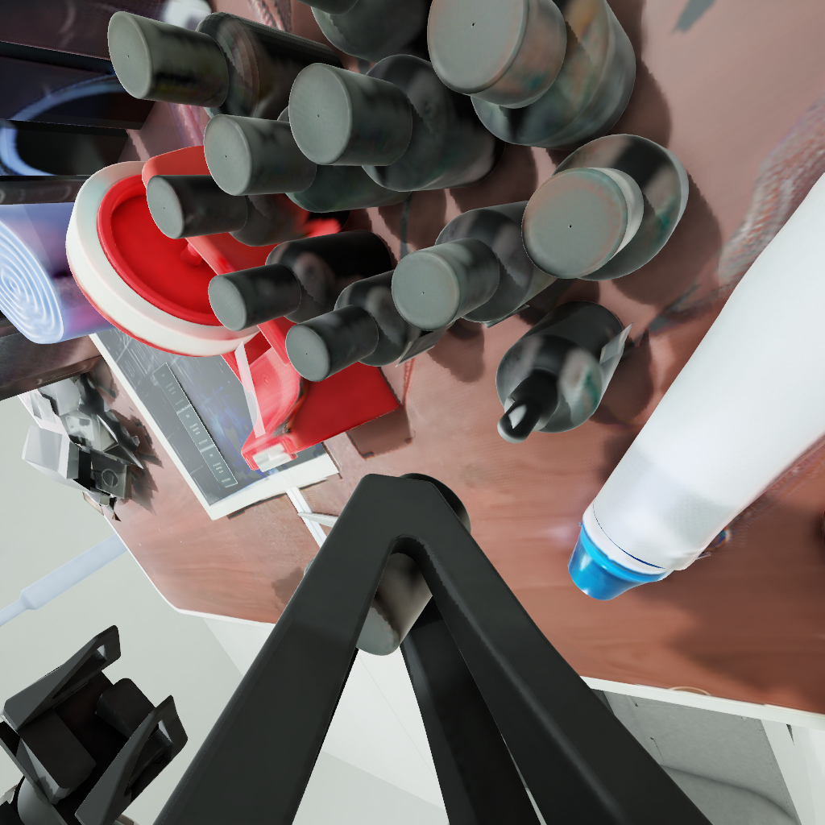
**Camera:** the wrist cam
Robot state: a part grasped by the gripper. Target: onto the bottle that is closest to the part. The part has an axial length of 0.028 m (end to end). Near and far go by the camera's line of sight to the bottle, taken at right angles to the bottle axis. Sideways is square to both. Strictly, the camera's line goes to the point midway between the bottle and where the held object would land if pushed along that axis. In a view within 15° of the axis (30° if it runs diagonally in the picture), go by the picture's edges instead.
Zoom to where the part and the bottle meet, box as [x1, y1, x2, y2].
[330, 340, 560, 570]
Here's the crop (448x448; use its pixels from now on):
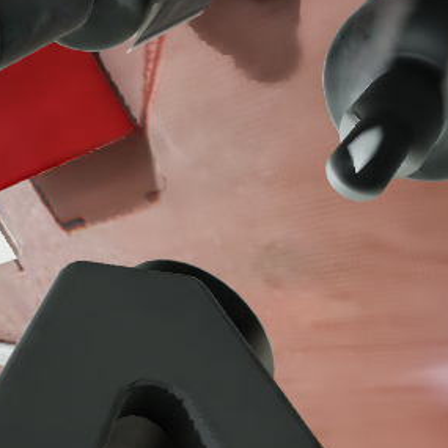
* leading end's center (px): [193, 335]
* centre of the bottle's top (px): [355, 174]
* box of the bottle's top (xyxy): [326, 146, 386, 201]
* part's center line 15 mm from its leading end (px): [118, 425]
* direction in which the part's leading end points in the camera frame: [0.53, -0.42, 0.74]
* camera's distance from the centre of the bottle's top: 12.1 cm
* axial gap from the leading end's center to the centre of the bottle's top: 38.8 mm
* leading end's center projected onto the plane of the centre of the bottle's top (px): [322, 178]
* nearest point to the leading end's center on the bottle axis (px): [232, 336]
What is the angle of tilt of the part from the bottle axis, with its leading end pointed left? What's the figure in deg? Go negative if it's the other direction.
-0.5
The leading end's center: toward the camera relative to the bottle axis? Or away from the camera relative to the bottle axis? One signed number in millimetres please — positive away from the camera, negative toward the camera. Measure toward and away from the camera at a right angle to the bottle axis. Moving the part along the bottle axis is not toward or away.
4.2
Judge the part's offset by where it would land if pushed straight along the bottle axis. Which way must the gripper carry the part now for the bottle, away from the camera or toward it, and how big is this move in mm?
Toward the camera, 4.2 mm.
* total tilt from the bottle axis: 0.6 deg
